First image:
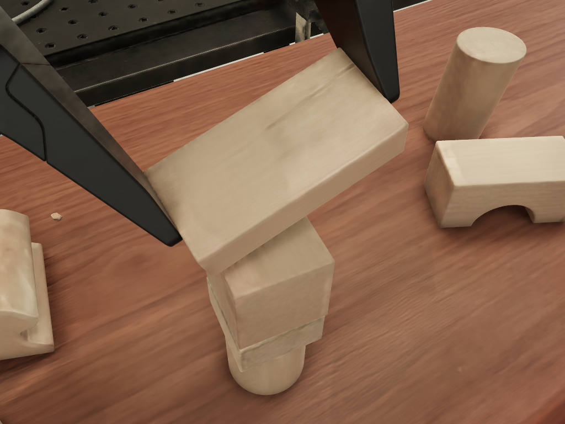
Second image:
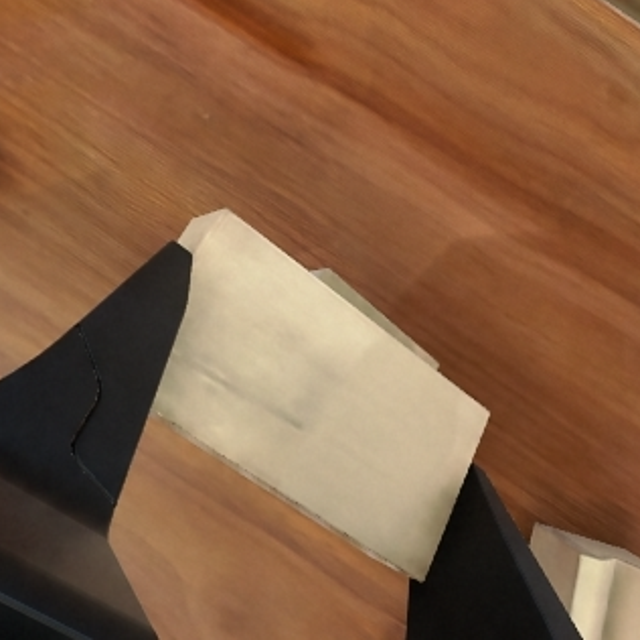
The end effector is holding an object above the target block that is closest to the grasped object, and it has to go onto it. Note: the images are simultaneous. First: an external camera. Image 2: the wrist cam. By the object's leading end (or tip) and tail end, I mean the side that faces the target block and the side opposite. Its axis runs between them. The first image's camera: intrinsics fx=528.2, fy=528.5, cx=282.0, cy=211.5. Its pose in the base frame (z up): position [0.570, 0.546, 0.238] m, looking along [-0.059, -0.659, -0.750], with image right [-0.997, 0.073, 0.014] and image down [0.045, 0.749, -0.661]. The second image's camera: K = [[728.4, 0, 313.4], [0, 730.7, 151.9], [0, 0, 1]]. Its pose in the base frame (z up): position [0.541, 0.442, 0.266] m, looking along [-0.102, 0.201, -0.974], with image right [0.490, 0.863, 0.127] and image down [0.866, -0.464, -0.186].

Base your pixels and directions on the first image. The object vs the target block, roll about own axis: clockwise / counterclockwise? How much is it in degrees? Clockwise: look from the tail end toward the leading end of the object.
6° counterclockwise
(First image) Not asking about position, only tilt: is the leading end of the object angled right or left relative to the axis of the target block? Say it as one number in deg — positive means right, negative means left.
9
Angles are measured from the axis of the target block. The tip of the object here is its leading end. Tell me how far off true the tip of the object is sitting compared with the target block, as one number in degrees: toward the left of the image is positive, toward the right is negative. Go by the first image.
-9°
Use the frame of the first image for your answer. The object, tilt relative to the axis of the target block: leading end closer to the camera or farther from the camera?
farther
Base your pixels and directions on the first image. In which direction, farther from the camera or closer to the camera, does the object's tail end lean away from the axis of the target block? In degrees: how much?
21° closer
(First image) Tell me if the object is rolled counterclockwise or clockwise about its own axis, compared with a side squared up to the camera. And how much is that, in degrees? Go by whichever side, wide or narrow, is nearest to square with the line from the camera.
16° counterclockwise
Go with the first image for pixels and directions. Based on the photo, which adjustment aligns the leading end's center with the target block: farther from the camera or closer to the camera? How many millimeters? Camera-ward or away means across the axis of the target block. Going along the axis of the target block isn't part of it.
11 mm closer
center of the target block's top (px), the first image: (264, 238)
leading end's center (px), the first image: (280, 172)
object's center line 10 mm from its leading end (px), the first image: (275, 156)
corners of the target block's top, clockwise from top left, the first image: (195, 219), (289, 187), (338, 259), (234, 300)
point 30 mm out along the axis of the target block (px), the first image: (263, 159)
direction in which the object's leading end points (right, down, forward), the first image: [0.14, 0.35, 0.93]
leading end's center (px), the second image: (284, 391)
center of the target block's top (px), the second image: (336, 375)
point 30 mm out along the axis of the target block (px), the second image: (367, 397)
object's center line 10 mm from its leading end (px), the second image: (314, 397)
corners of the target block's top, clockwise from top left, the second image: (324, 264), (442, 363), (349, 493), (225, 388)
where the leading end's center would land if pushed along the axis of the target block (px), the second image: (277, 380)
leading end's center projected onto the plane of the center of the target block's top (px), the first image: (279, 210)
